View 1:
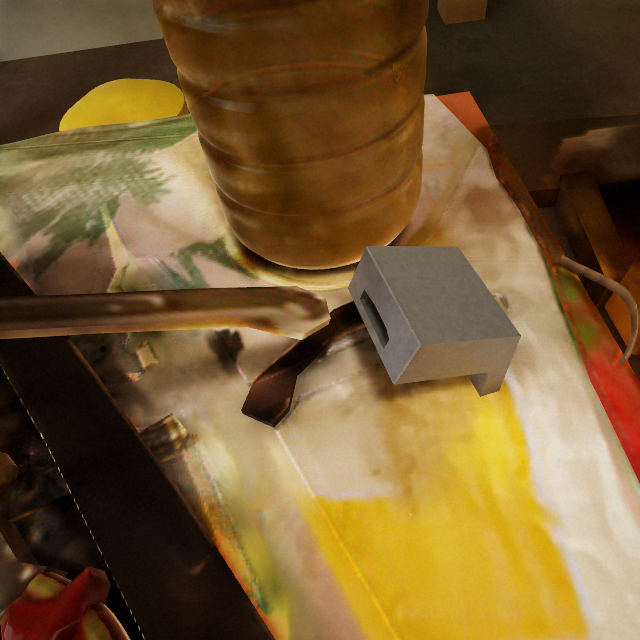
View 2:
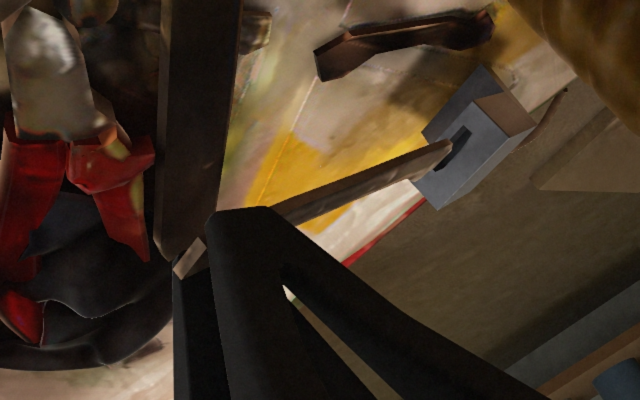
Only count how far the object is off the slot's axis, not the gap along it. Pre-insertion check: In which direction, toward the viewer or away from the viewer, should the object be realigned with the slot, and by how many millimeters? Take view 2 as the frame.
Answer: Away from the viewer, 2.8 mm
